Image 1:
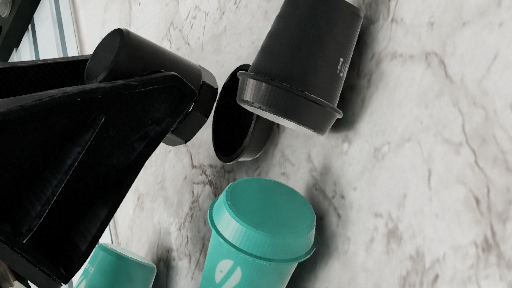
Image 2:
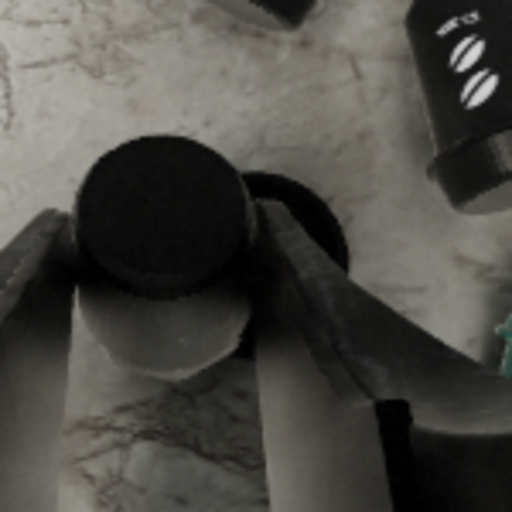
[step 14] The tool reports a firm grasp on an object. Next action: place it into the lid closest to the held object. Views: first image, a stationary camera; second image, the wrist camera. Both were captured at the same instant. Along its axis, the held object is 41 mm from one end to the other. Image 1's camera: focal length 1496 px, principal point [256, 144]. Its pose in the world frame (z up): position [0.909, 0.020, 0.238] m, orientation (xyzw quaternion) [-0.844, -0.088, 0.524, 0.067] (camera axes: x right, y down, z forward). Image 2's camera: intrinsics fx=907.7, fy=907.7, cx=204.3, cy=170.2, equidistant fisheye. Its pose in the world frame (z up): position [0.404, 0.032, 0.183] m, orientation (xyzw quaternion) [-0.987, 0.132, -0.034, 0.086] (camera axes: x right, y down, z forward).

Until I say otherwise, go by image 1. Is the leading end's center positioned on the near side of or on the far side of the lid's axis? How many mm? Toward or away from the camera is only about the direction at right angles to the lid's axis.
far side, 18 mm
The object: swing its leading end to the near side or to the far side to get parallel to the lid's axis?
near side
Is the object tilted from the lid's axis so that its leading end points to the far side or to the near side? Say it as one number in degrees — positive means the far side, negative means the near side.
3
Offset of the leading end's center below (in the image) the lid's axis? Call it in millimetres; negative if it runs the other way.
3
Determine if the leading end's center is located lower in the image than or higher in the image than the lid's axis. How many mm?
lower, 3 mm
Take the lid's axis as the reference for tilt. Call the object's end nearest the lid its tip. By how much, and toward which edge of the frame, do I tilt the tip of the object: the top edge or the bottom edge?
16° toward the top edge
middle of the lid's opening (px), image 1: [234, 113]
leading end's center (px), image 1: [192, 110]
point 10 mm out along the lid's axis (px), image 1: [209, 106]
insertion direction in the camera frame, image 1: [0.87, 0.21, 0.44]
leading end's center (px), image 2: [166, 299]
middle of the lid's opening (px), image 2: [256, 265]
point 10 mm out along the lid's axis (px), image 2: [262, 261]
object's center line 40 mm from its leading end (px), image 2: [162, 209]
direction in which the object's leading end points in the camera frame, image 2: [-0.02, 0.44, 0.90]
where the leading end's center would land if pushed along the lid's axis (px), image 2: [166, 300]
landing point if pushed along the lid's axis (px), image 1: [212, 115]
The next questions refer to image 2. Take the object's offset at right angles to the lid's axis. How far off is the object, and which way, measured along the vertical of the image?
7 mm toward the bottom
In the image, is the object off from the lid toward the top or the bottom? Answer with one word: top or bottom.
bottom
